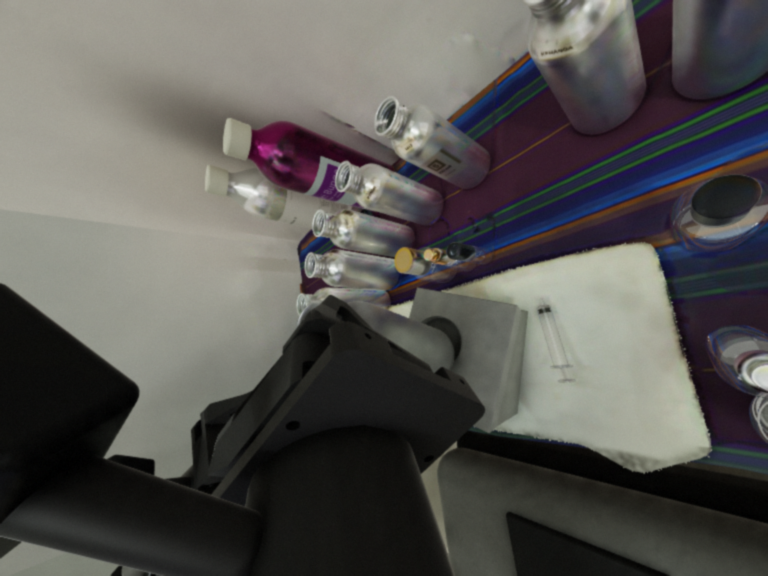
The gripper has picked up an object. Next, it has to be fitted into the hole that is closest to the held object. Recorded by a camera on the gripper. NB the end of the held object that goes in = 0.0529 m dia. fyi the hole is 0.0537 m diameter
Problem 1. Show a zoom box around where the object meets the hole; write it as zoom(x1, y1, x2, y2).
zoom(350, 270, 500, 420)
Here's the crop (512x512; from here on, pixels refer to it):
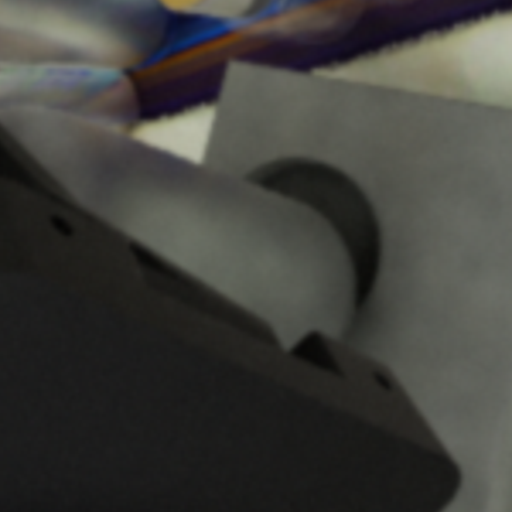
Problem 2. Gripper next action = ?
Swing the object's tail end 7° closer to the camera, pivoting on its leading end. Shift the object 14 mm up in the image and 2 mm closer to the camera. Then guide it straight in.
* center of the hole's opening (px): [292, 244]
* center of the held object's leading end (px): [276, 287]
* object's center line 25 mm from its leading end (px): [232, 278]
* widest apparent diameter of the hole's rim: 178 px
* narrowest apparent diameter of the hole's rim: 166 px
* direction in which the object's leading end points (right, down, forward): [0.62, 0.29, 0.73]
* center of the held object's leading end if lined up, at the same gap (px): [287, 242]
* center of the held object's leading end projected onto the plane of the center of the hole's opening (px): [281, 288]
